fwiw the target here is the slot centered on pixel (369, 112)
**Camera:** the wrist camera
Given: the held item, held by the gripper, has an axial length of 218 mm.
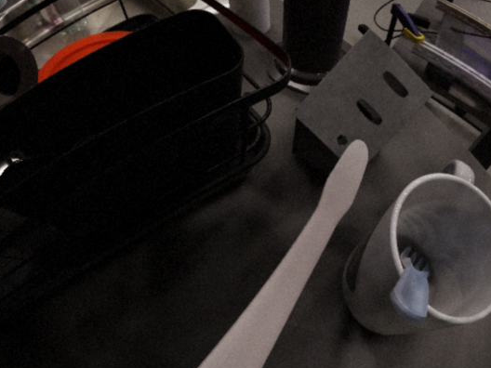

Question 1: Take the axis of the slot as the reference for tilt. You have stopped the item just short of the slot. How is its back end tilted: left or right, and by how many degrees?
Left, 16°
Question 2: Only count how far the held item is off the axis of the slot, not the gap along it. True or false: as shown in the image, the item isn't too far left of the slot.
False
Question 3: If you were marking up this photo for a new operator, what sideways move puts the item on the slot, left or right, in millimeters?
Right, 4.0 mm
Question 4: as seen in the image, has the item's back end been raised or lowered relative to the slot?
it's been lowered.
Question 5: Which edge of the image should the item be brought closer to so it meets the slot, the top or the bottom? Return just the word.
top
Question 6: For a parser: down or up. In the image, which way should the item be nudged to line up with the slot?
up
